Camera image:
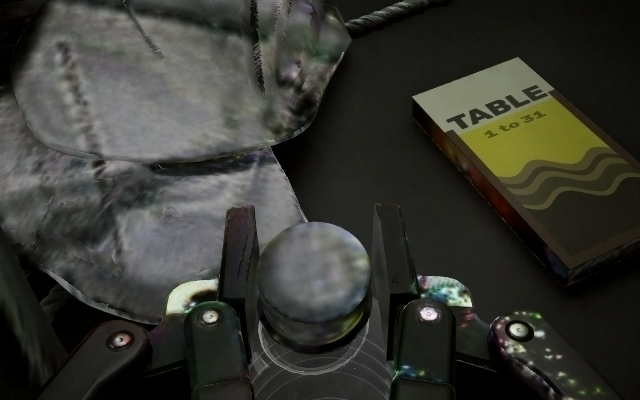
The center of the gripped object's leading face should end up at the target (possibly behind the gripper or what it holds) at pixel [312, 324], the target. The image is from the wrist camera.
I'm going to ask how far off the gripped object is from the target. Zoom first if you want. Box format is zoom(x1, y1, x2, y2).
zoom(180, 160, 420, 400)
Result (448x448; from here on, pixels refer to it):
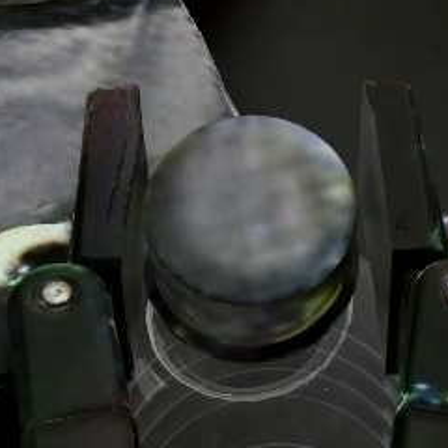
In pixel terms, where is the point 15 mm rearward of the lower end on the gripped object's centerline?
(249,215)
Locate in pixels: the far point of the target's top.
(235,214)
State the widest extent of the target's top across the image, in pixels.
229 px
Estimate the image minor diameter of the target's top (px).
195 px
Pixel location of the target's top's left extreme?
(131,322)
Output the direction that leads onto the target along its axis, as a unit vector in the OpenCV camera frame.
[0.06, 0.67, 0.74]
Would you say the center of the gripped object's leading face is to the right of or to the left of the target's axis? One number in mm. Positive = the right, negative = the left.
1.3
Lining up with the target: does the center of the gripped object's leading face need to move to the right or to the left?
Left
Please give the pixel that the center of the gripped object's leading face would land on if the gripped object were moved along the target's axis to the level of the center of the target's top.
(258,326)
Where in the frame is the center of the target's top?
(247,307)
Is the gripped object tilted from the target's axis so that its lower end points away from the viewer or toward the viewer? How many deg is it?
Away, 10 deg
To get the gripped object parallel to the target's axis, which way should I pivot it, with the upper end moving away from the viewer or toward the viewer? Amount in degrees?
Away, 10 deg
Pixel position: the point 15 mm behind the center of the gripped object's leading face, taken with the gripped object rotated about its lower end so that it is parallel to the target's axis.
(242,200)
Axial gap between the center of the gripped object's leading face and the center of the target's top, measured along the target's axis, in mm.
18.0 mm
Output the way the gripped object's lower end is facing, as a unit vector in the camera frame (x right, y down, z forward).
[0.00, 0.54, 0.84]
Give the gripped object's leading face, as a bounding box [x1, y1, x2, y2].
[142, 166, 358, 365]
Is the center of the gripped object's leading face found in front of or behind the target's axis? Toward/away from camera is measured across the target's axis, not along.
In front
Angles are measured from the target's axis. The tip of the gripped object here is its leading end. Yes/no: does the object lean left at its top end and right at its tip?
no
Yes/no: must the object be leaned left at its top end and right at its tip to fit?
yes
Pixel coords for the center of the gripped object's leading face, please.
(250,261)
